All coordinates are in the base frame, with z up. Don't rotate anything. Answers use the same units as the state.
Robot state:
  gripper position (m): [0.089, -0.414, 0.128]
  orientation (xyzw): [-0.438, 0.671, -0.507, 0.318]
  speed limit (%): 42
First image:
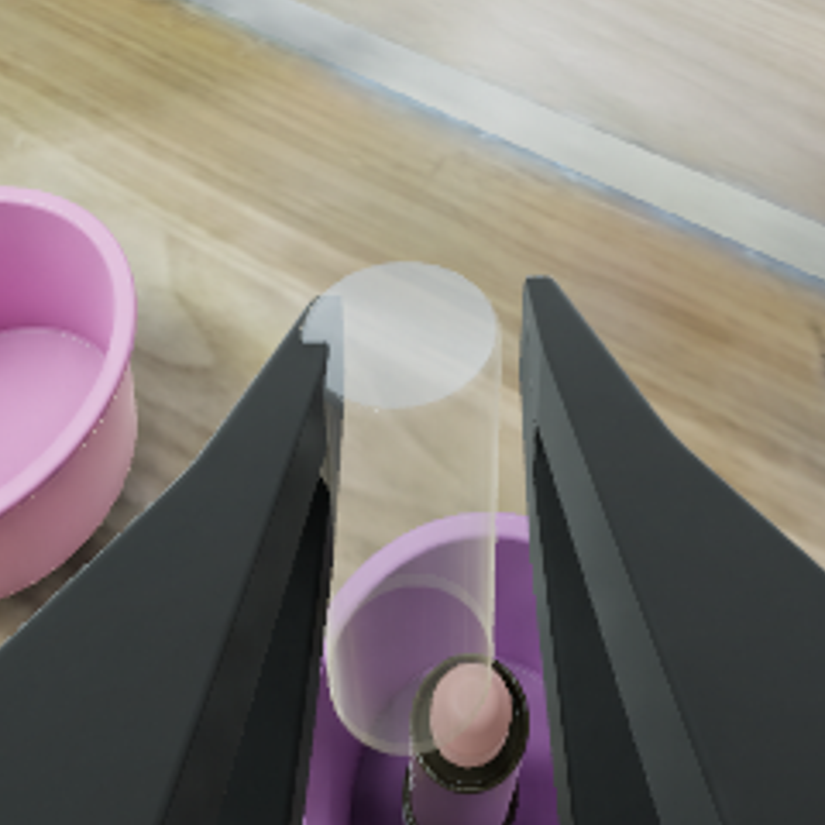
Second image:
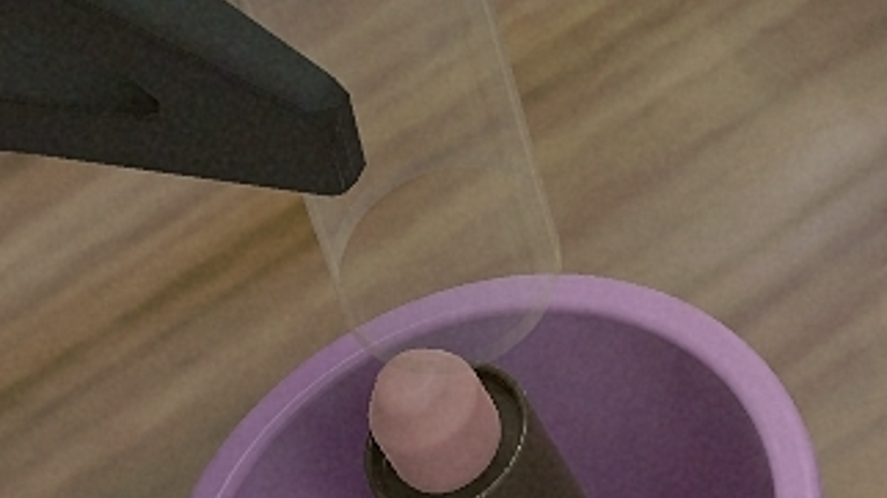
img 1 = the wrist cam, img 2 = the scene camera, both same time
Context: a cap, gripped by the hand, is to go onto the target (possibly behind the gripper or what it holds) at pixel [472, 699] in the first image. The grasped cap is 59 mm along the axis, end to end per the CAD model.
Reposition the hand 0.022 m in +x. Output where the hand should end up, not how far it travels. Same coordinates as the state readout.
[0.111, -0.414, 0.128]
